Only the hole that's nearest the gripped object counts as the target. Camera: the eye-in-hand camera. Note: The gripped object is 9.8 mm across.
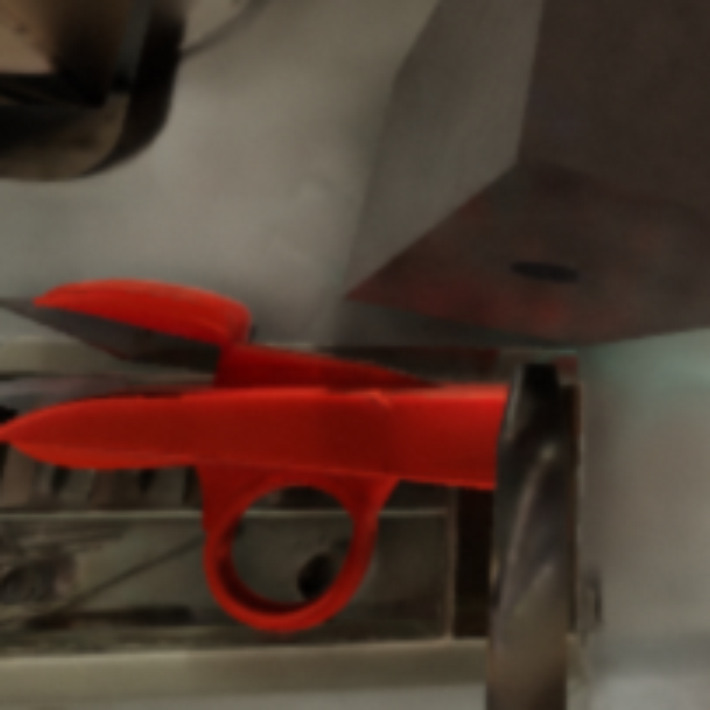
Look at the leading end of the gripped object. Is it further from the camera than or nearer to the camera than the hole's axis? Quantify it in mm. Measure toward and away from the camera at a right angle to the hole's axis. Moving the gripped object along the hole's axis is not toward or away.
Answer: Unclear from this view: somewhere between 6.0 mm nearer and 4.0 mm further. I'd look again from closer, or from another side.

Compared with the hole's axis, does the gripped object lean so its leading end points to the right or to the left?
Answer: Left

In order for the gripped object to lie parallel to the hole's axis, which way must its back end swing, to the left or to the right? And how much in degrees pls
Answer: Left, 7.1 deg
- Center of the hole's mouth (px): [547, 272]
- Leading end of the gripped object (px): [535, 366]
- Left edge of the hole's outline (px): [509, 267]
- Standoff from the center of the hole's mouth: 13.2 mm
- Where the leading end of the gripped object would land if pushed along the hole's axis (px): [548, 275]
